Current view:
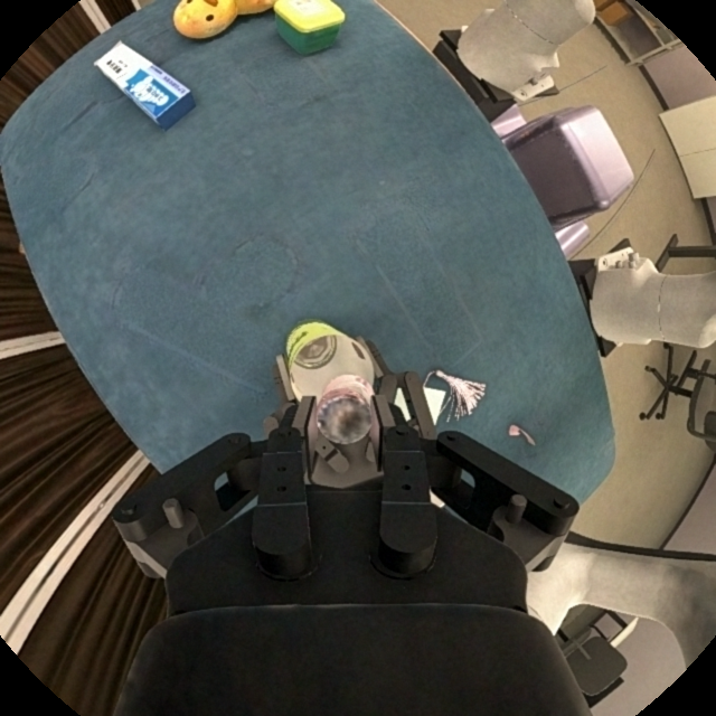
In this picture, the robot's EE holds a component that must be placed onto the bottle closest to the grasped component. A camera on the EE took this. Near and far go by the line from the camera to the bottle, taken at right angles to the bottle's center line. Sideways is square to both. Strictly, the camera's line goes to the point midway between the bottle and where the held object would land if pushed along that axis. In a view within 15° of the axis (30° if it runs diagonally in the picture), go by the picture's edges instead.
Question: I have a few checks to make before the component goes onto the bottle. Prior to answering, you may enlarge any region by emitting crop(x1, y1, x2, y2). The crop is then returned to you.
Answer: crop(270, 350, 400, 480)
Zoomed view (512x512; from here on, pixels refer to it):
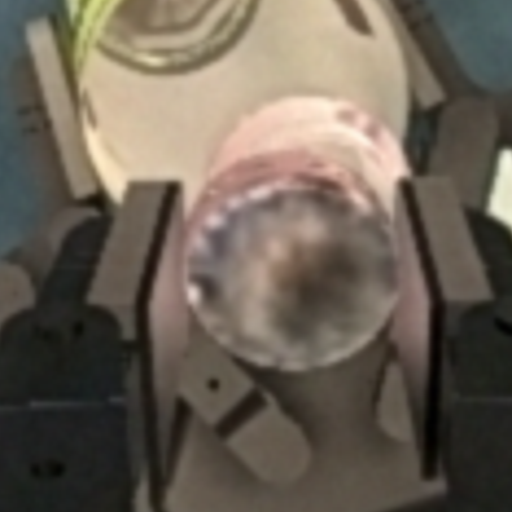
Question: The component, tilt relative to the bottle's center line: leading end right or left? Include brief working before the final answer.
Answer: Leading end at (289, 249)
10 mm back along its center line: (288, 284)
If it were straight, that would be at (300, 277)
The difference has a component of 14.0 px left
At about 8.01 px/mm, that's 14.0 / 8.01 = 1.7 mm
Its back end leans asin(1.7 / 10) = 10° that way, so its leading end points right
So: right
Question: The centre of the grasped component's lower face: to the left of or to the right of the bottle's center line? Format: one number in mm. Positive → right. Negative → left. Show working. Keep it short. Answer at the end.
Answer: Leading end at (289, 249), bottle at (320, 215)
Gap along the axis ≈ 12.7 mm
Pushed straight on, it lands at (276, 219)
Its miss has a component of 41.1 px left
Scale that way ≈ 7.02 px/mm
Offset = 41.1 / 7.02 = 5.9 mm
So: -5.9
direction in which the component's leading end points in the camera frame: [-0.04, -0.27, 0.96]
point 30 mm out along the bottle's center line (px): (362, 294)
